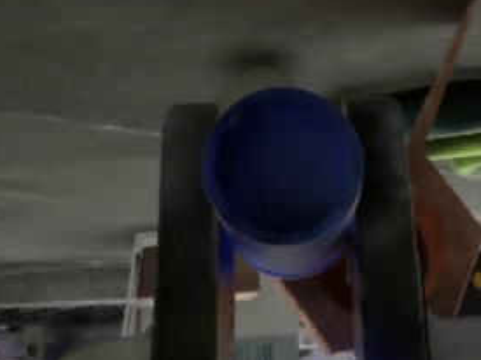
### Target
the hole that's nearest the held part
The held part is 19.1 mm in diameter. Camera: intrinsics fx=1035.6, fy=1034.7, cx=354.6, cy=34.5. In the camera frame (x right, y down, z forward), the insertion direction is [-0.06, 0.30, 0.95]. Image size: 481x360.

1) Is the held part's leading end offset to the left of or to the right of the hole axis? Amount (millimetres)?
Left, 12.3 mm
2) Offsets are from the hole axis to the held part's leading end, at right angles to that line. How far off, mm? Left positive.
12.3 mm
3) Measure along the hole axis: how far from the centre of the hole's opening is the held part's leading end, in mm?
Hard to tell from nearly end-on: roughly 0 to 14 mm. A side view would settle it.
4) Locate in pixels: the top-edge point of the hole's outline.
[376, 176]
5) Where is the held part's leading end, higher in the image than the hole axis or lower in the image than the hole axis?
Higher
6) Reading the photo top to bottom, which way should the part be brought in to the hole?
Toward the bottom
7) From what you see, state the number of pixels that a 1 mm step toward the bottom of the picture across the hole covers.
7.1
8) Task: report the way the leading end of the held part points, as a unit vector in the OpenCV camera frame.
[-0.04, 0.31, 0.95]
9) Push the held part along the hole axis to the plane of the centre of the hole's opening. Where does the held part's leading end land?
[290, 212]
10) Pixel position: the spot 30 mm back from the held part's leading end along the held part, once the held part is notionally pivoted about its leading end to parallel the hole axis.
[290, 173]
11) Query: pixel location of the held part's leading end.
[290, 210]
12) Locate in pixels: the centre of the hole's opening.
[376, 245]
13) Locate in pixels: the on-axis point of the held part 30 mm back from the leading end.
[285, 171]
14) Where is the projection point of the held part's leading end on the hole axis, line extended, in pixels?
[378, 243]
